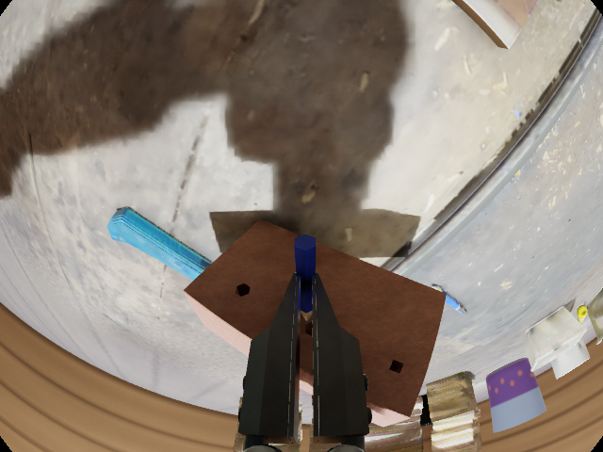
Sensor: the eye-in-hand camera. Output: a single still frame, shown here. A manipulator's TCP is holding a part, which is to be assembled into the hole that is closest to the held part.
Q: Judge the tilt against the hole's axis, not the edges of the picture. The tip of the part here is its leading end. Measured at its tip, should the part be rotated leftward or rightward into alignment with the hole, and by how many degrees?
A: Leftward, 2°

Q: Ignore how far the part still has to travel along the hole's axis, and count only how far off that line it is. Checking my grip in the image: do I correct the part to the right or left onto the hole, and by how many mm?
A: Right, 3.3 mm

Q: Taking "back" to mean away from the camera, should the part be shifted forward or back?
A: forward
